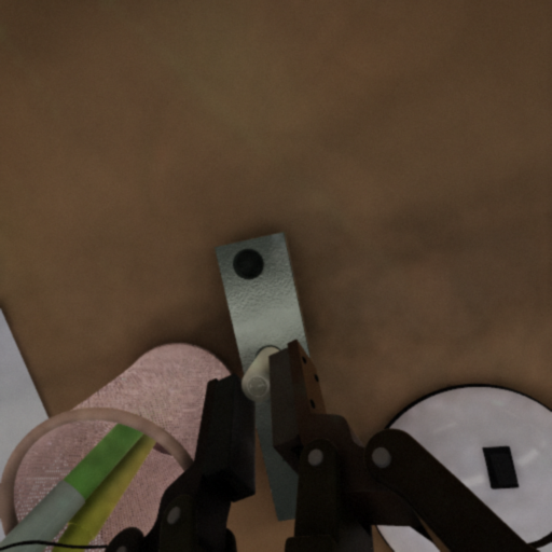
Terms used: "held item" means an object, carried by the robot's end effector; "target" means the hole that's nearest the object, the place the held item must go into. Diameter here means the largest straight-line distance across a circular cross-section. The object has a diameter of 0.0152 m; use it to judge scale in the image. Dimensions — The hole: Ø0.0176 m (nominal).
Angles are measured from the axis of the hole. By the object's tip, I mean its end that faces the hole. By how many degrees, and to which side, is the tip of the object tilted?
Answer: 5° to the right
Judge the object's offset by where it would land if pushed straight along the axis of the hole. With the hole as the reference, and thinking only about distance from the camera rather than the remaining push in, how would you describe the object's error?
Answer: Closer to the camera than the target
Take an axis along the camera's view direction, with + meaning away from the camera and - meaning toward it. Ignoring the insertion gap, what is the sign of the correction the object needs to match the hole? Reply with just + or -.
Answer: +
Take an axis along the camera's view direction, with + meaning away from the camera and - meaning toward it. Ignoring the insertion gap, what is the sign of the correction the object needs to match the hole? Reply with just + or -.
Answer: +
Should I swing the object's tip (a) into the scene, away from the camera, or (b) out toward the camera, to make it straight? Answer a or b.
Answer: b
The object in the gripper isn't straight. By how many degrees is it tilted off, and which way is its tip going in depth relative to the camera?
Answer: 2°, tip away from the camera
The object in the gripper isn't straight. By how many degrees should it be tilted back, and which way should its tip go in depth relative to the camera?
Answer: 2°, tip toward the camera
